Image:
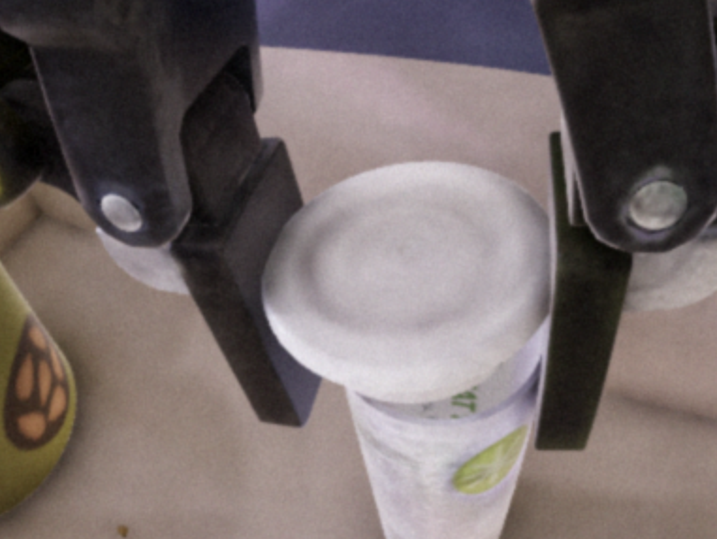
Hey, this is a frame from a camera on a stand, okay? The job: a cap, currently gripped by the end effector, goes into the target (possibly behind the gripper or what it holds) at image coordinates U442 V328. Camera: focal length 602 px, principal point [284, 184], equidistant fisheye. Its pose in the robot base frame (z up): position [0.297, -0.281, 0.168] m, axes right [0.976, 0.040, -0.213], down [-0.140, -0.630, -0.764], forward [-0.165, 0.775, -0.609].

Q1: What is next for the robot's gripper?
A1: Tilt the cap's upper end 3° right and 3° to the near side, pivoting on its lower end. Shift the cap 3.1 mm right and 1.6 mm to the far side. Then slide it straight in.

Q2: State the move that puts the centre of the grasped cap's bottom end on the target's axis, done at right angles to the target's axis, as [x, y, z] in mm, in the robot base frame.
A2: [3.2, 1.4, 0.0]

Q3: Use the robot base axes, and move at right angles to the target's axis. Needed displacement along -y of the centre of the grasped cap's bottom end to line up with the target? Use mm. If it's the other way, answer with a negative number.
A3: -1.4

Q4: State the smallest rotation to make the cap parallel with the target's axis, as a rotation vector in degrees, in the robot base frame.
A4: [3, 3, 0]
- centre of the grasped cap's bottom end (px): [417, 311]
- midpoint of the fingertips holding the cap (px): [429, 388]
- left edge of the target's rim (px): [340, 335]
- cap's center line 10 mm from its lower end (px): [408, 254]
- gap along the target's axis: 6.4 mm
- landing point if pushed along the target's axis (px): [420, 340]
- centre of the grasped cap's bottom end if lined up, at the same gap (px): [441, 299]
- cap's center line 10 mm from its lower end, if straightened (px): [412, 256]
